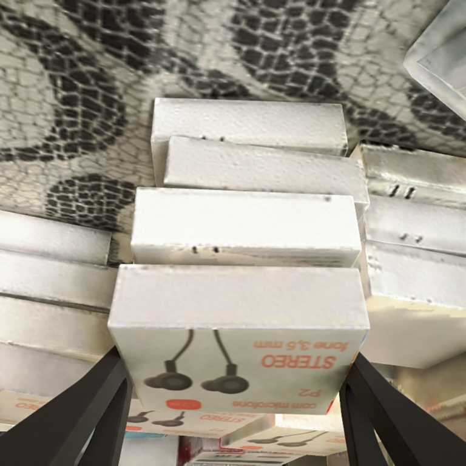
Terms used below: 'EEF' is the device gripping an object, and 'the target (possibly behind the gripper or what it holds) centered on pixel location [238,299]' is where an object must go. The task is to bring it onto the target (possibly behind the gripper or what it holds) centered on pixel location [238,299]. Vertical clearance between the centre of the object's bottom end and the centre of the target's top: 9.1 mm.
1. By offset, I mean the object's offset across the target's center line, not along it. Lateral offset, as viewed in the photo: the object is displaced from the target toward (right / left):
Left

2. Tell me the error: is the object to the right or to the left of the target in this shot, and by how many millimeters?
To the left, 0.6 millimeters

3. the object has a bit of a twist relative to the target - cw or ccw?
ccw

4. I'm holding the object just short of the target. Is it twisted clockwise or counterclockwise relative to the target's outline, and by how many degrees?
Counterclockwise, 3 degrees.

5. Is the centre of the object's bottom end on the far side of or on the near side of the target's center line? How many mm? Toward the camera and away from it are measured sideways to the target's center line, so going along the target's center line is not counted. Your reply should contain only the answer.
near side, 1.0 mm

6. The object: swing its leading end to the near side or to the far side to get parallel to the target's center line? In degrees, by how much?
near side, 6 degrees

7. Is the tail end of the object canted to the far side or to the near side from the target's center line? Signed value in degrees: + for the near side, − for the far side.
+6

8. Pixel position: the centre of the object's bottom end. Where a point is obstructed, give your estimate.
(236,320)

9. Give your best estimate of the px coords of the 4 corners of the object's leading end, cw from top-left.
(117,260), (358,266), (322,364), (149,360)

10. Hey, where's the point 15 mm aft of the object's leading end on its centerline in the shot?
(236,359)

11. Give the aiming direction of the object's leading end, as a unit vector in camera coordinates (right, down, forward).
[0.02, -0.78, 0.62]

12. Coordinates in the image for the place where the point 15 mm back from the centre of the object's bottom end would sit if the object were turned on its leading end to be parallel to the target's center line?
(236,360)

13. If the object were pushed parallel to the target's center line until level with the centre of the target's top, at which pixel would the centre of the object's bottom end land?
(236,298)
